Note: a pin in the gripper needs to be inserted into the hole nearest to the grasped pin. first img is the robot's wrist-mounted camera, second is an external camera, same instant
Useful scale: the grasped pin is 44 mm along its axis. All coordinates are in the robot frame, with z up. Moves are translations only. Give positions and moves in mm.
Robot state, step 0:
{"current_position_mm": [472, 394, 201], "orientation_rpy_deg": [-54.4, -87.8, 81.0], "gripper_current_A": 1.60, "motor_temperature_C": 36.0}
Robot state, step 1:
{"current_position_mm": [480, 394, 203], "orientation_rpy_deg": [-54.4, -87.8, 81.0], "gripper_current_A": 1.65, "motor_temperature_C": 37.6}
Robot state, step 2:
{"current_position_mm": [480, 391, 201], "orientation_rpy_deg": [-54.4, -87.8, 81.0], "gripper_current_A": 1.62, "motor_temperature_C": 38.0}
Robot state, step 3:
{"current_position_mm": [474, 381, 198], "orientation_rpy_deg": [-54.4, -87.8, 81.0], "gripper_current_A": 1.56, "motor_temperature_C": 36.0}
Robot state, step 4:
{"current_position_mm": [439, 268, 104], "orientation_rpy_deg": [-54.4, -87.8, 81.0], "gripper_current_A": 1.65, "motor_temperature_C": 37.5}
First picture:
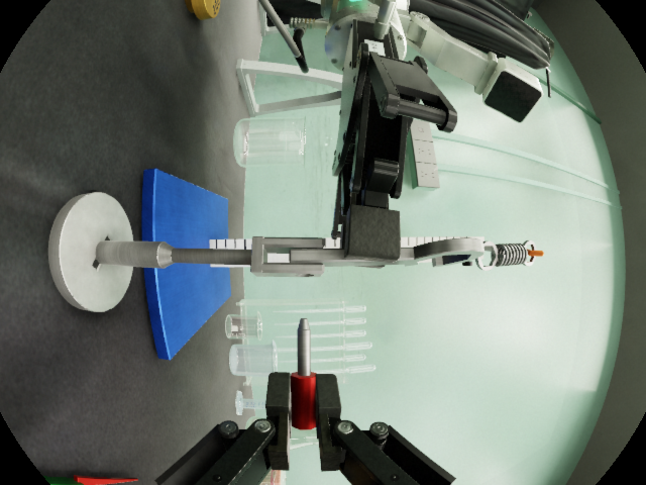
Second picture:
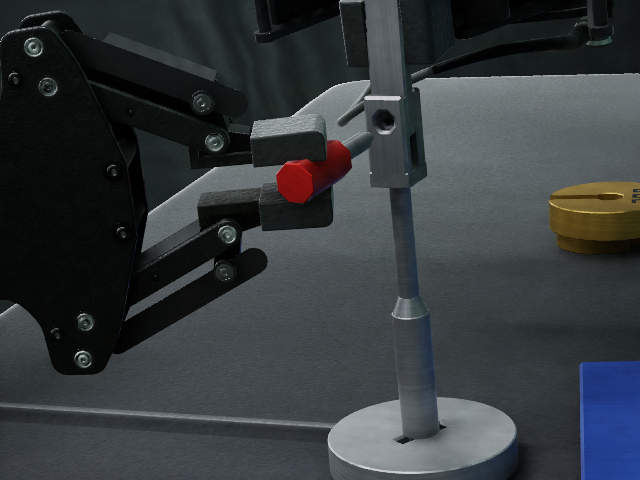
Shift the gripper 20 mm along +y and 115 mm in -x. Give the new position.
[324, 288, 104]
